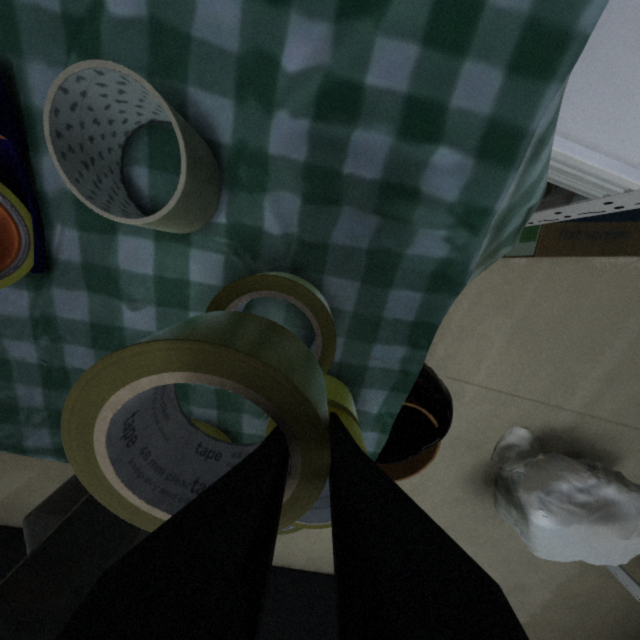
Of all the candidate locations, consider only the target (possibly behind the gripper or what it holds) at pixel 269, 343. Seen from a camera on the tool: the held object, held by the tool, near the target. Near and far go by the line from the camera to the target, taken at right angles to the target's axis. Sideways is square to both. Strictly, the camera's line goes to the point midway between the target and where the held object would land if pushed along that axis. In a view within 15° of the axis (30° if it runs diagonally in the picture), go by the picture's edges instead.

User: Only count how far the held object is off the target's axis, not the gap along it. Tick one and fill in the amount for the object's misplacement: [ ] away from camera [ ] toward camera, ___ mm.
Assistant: Away from camera, 18.7 mm
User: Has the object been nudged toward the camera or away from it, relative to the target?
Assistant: Away from it
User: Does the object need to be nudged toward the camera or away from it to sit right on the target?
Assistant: Toward it
